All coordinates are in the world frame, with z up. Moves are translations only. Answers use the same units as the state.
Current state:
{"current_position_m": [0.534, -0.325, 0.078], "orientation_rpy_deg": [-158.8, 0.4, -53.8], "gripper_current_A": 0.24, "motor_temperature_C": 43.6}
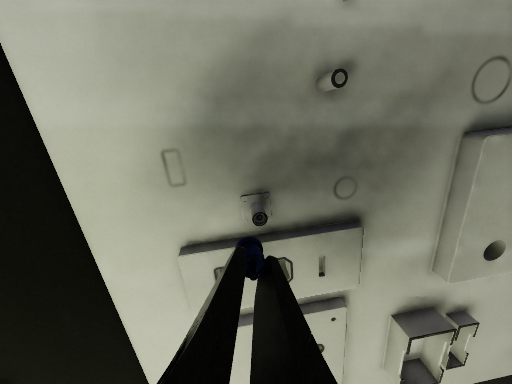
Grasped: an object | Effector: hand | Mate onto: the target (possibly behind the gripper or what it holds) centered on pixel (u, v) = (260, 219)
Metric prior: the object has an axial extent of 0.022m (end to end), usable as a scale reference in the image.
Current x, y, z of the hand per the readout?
[0.534, -0.325, 0.078]

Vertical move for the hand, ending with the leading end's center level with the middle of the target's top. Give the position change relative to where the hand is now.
[0.000, 0.000, -0.007]

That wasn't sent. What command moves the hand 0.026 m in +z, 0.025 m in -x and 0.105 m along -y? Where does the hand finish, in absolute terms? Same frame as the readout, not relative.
[0.509, -0.430, 0.104]
